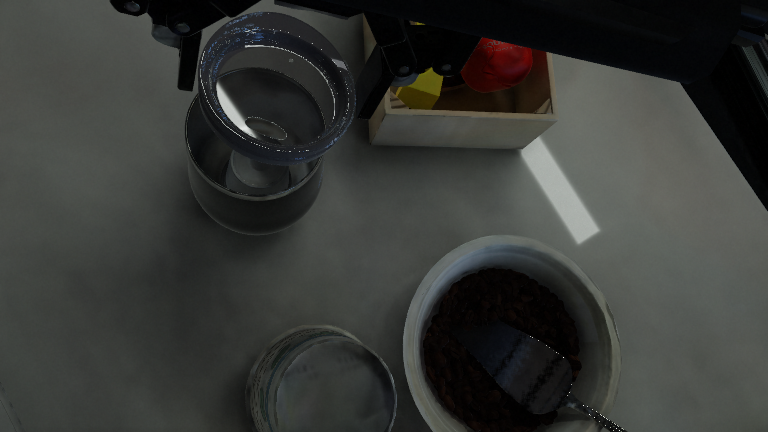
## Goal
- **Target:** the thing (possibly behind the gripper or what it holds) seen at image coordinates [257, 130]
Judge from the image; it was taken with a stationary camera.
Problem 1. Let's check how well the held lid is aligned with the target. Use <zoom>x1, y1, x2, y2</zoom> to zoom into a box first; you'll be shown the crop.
<zoom>140, 0, 440, 300</zoom>
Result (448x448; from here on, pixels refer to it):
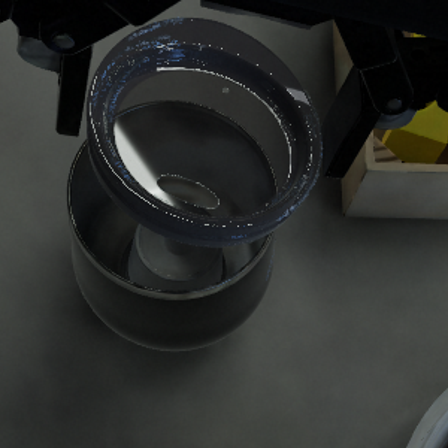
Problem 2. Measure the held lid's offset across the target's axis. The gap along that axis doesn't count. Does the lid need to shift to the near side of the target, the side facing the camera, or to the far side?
far
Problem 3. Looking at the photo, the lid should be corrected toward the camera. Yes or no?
No
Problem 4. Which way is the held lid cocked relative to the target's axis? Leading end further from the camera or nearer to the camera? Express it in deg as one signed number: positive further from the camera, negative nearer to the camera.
-12
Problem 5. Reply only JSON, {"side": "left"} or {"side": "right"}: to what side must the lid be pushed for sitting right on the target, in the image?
{"side": "left"}
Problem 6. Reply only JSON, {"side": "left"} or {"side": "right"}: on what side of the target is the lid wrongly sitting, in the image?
{"side": "right"}
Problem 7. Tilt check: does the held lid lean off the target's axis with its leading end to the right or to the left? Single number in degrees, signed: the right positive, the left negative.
-10
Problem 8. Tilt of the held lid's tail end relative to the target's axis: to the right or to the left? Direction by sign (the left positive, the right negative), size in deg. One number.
-10
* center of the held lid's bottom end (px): (201, 153)
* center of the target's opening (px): (175, 194)
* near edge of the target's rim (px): (170, 291)
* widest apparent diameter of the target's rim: 205 px
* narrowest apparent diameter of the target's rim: 185 px
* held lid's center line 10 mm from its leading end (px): (207, 136)
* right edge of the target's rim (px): (275, 201)
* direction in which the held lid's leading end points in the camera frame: [-0.36, 0.42, 0.83]
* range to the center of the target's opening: 35.2 cm
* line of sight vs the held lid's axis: 38°
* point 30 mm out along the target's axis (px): (175, 162)
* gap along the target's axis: 41.5 mm
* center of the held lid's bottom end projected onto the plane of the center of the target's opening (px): (197, 199)
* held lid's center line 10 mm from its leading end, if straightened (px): (202, 140)
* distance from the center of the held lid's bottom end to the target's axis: 8.6 mm
